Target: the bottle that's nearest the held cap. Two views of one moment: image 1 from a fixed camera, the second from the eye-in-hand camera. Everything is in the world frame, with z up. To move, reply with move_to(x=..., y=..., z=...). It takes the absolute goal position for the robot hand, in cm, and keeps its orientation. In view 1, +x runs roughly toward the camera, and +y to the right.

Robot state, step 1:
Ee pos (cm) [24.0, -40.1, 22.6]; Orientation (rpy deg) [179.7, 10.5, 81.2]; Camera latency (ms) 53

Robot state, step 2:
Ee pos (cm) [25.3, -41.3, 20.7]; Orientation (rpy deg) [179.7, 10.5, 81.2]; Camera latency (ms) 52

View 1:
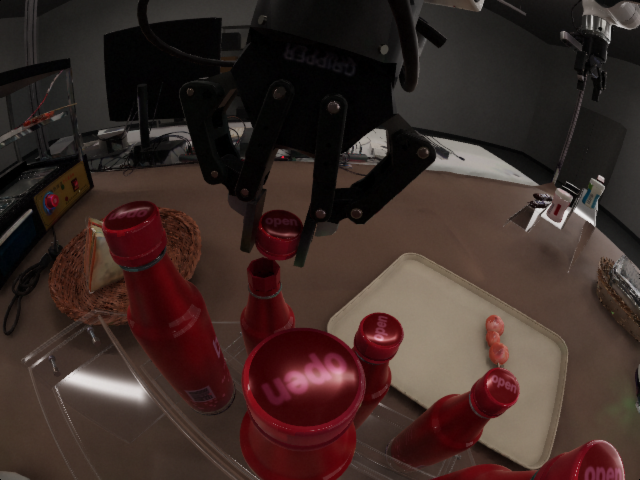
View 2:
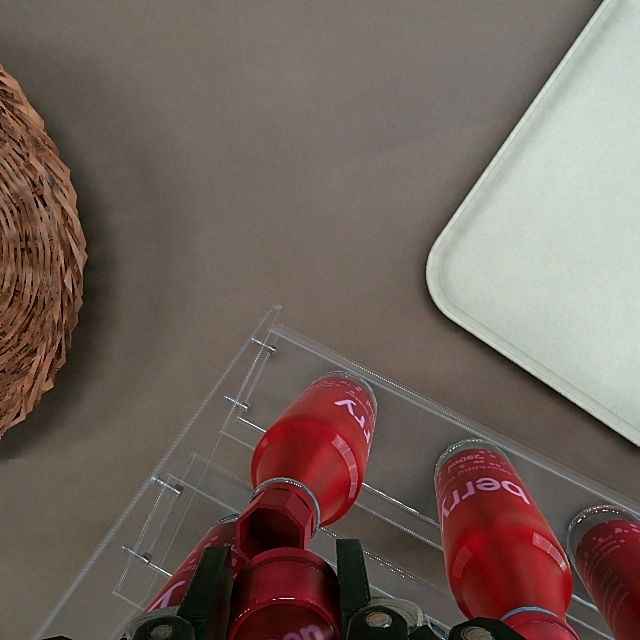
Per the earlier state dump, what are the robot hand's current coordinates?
[25.3, -41.3, 20.7]

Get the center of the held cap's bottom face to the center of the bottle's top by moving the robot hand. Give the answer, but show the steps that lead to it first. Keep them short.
Now at [25.3, -41.3, 20.7]
Move by [-0.4, -1.1, -2.6]
x: 25.3 - 0.4 = 24.9
y: -41.3 - 1.1 = -42.4
z: 20.7 - 2.6 = 18.1
So: move_to(x=24.9, y=-42.4, z=18.1)

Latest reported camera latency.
52 ms

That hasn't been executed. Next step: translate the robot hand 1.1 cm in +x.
move_to(x=26.4, y=-41.3, z=20.7)
